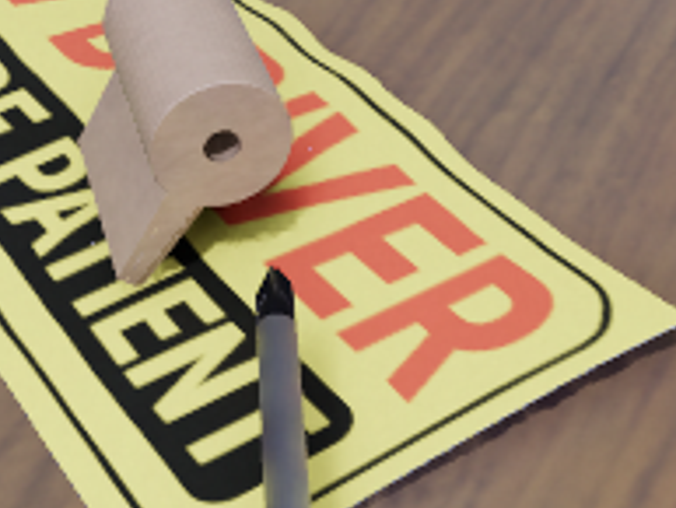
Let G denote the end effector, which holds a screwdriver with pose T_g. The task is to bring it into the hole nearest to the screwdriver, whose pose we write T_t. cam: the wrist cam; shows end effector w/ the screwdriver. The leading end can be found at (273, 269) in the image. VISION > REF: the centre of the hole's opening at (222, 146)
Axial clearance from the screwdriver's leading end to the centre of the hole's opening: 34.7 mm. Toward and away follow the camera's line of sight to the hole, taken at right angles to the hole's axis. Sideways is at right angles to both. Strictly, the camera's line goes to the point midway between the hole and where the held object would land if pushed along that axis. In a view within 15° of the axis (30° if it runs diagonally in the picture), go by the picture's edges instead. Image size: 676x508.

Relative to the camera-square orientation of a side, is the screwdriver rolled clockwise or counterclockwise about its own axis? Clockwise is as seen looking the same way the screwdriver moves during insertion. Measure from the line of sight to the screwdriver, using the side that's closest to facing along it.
clockwise
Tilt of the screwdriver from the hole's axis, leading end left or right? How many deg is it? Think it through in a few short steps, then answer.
Leading end at (273, 269)
30 mm back along its center line: (280, 405)
If it were straight, that would be at (329, 401)
The difference has a component of 46.3 px left
At about 7.17 px/mm, that's 46.3 / 7.17 = 6.5 mm
Its rear end leans asin(6.5 / 30) = 13° that way, so its leading end points right
So: right, 13°
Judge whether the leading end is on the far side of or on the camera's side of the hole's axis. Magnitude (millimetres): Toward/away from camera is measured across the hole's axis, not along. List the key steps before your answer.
Leading end at (273, 269), hole at (222, 146)
Gap along the axis ≈ 34.7 mm
Pushed straight in, it lands at (220, 146)
Its miss has a component of 0.9 px towards the camera
Scale that way ≈ 4.6 px/mm
Offset = 0.9 / 4.6 = 0.2 mm
So: camera's side, 0.2 mm
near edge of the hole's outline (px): (216, 132)
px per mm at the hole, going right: 5.8
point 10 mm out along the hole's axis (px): (236, 179)
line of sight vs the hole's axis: 37°
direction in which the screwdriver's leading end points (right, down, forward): [0.02, -0.61, 0.79]
